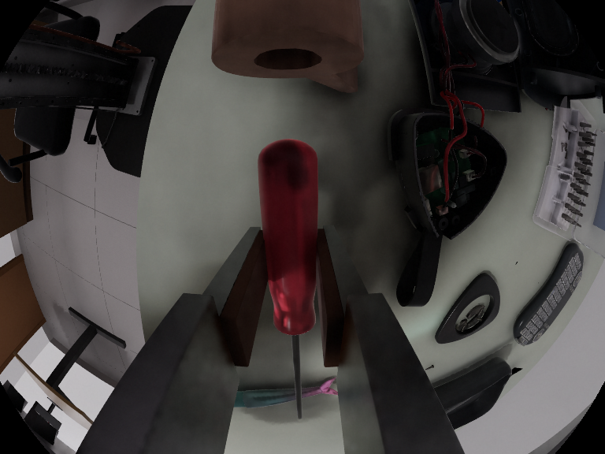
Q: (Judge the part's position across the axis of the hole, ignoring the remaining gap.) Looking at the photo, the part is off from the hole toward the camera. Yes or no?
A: Yes
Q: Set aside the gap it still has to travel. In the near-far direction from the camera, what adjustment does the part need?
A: Move it farther from the camera.
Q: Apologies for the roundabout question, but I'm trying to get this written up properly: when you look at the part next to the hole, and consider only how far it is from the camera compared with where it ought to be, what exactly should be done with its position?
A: Move it farther from the camera
